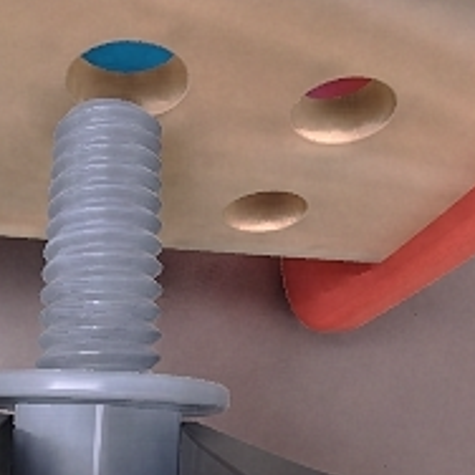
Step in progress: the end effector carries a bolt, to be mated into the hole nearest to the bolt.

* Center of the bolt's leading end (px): (111, 121)
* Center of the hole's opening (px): (127, 82)
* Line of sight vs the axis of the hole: 50°
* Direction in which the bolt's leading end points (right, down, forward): [0.04, -0.93, 0.37]
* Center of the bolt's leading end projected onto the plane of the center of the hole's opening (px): (111, 108)
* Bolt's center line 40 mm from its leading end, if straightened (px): (109, 395)
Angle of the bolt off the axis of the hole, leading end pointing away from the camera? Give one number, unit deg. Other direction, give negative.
-5
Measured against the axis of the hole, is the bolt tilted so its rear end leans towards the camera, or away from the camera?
Away
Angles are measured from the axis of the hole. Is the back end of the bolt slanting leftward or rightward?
It slants leftward.
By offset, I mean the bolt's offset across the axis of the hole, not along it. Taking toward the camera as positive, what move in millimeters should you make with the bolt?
6 mm
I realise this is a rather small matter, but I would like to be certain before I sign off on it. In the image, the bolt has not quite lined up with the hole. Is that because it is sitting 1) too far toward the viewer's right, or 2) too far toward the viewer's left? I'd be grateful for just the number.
2
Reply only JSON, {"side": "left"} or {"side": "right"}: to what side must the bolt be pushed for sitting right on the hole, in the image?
{"side": "right"}
